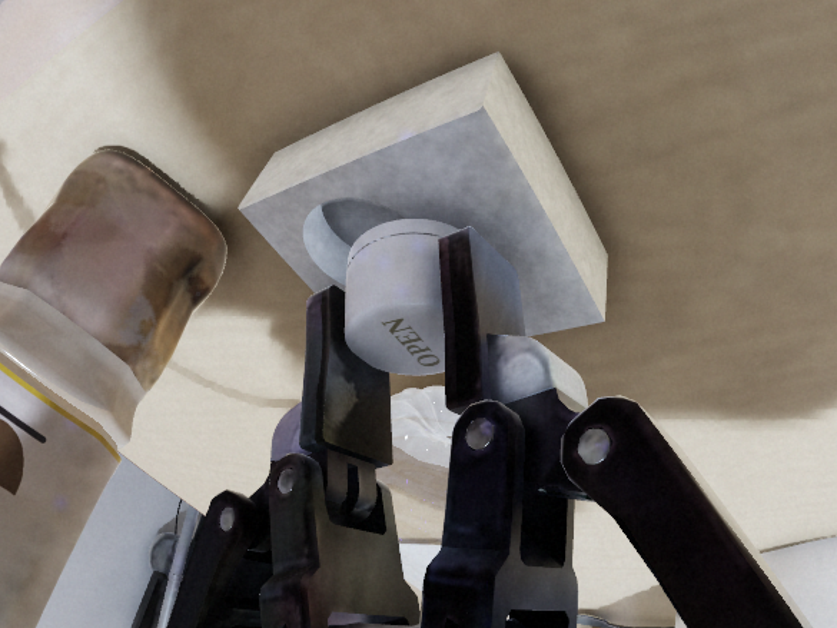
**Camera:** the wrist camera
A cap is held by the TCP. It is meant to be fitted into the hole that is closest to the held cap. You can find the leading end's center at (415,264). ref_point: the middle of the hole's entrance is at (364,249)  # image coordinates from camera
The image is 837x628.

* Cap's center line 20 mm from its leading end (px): (413,338)
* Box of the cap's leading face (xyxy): [348, 218, 482, 303]
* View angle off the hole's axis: 48 degrees
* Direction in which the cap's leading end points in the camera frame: [0.03, -0.79, 0.62]
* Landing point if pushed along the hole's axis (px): (419,252)
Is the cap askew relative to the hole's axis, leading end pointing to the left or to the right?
Left
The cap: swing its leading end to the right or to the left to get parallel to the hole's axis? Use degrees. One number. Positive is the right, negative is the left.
14
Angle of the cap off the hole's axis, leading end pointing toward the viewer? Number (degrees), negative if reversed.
1
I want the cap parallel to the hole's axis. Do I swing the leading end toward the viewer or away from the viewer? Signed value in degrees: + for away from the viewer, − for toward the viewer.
1
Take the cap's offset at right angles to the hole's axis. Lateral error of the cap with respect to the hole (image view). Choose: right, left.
Right
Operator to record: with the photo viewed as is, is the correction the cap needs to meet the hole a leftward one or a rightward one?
Leftward
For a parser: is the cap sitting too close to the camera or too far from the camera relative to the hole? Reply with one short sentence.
It is too close to the camera.
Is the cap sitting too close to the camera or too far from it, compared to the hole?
Too close
